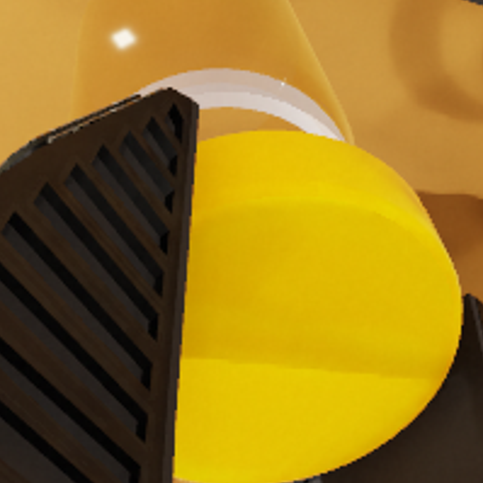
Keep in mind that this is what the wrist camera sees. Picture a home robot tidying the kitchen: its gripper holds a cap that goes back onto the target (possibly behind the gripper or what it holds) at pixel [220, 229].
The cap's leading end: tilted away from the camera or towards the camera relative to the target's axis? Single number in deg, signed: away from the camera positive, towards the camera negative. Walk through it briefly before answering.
If it were straight, the cap would be seen about 35° from end-on
It's seen about 42° from end-on
Its rear end leans 42 - 35 = 7° away from the camera, so its leading end points towards the camera
=> -7
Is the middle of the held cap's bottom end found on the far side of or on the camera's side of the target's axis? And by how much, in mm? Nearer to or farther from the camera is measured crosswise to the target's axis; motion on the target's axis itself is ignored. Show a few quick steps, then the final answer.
Leading end at (252, 281), target at (220, 229)
Gap along the axis ≈ 9.1 mm
Pushed straight on, it lands at (244, 240)
Its miss has a component of 15.4 px away from the camera
Scale that way ≈ 6.81 px/mm
Offset = 15.4 / 6.81 = 2.3 mm
=> Far side, 2.3 mm
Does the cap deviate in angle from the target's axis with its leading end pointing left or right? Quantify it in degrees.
Left, 1 deg
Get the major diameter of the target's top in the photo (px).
302 px
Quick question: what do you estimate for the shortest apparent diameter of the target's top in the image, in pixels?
261 px
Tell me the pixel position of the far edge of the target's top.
(244, 352)
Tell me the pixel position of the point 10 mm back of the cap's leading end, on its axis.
(267, 341)
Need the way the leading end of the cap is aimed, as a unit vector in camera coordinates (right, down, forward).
[-0.11, -0.45, 0.89]
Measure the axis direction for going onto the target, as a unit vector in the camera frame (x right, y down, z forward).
[-0.07, -0.34, 0.94]
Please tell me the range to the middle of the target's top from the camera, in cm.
13.2 cm
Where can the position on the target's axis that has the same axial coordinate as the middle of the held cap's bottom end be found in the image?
(227, 269)
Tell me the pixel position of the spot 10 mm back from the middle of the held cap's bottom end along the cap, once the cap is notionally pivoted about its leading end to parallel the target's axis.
(263, 333)
